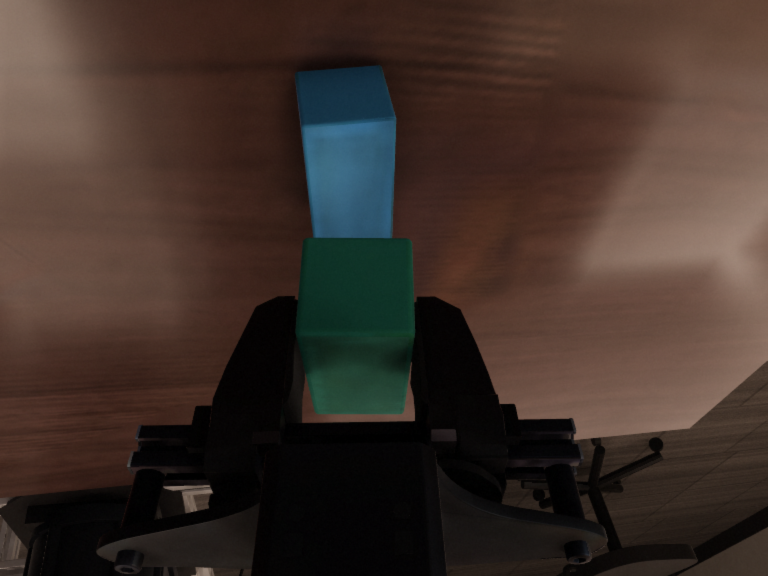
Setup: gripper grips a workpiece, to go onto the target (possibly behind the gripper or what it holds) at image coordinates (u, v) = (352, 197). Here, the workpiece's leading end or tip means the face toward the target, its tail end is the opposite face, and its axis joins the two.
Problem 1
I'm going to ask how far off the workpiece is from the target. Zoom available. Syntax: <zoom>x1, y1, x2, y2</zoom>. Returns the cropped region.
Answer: <zoom>180, 90, 560, 470</zoom>
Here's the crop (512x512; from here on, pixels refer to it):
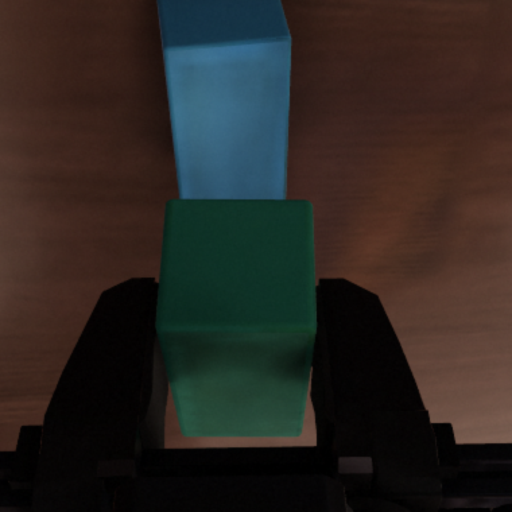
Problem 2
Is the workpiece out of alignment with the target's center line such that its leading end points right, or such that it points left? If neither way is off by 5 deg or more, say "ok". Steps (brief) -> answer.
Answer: Leading end at x=241, y=273
20 mm back along its center line: x=240, y=354
If it were straight, that would be at x=254, y=347
The difference has a component of 15.7 px left
At about 4.68 px/mm, that's 15.7 / 4.68 = 3.4 mm
Its tail end leans asin(3.4 / 20) = 10° that way, so its leading end points right
So: right
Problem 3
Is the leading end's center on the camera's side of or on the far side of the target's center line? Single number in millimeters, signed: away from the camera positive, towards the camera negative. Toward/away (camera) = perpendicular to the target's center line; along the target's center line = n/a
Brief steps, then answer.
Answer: Leading end at x=241, y=273, target at x=232, y=144
Gap along the axis ≈ 34.8 mm
Pushed straight on, it lands at x=222, y=165
Its miss has a component of 19.7 px away from the camera
Scale that way ≈ 2.89 px/mm
Offset = 19.7 / 2.89 = 6.8 mm
So: 6.8
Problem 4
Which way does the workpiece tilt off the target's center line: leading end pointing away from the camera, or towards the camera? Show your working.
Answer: Leading end at x=241, y=273
20 mm back along its center line: x=240, y=354
If it were straight, that would be at x=254, y=347
The difference has a component of 6.1 px away from the camera
At about 2.5 px/mm, that's 6.1 / 2.5 = 2.4 mm
Its tail end leans asin(2.4 / 20) = 7° that way, so its leading end points towards the camera
So: towards
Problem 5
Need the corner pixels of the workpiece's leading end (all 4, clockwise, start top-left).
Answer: x=164, y=196, x=313, y=196, x=299, y=331, x=187, y=331
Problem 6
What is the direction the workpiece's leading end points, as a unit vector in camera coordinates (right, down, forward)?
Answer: [-0.01, -0.86, 0.50]
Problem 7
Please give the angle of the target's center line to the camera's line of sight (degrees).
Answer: 44 deg
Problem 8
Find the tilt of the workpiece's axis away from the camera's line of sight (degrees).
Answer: 60 deg
